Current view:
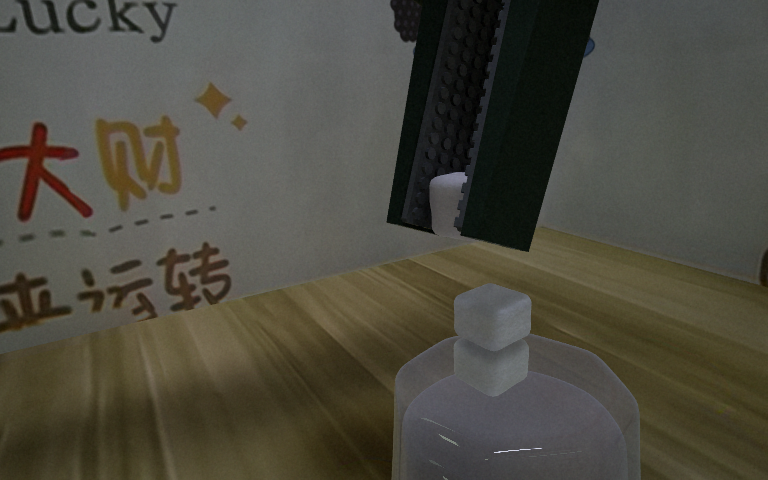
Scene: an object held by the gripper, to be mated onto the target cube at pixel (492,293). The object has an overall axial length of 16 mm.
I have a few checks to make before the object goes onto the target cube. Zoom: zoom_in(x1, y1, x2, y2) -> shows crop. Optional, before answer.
zoom_in(410, 130, 640, 360)
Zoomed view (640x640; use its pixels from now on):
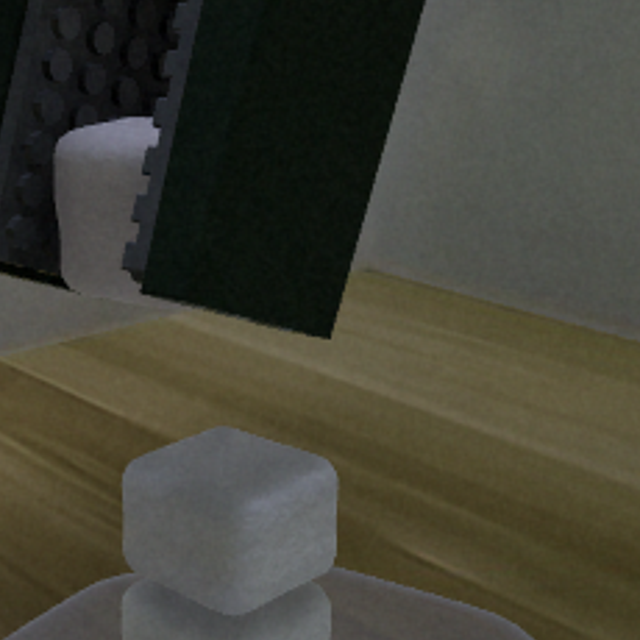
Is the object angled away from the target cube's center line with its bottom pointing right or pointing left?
right
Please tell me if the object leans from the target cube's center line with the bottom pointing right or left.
right
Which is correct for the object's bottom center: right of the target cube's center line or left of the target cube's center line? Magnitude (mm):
left, 6.5 mm
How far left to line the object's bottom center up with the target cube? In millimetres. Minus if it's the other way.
-6.5
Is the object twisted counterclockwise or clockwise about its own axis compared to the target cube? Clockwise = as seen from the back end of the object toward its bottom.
counterclockwise
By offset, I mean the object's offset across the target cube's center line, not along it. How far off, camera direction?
2.6 mm too far from the camera.
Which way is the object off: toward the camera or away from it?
Away from the camera, 2.6 mm.
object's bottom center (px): [157, 292]
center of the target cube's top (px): [228, 455]
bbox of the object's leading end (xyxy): [55, 267, 262, 320]
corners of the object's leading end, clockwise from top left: [55, 297], [134, 267], [262, 287], [184, 320]
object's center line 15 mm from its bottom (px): [149, 139]
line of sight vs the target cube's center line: 67.6°
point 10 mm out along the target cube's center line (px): [227, 358]
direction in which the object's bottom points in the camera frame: [0.09, 0.96, 0.27]
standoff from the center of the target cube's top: 15.9 mm
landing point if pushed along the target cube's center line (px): [161, 445]
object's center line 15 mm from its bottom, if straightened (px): [154, 139]
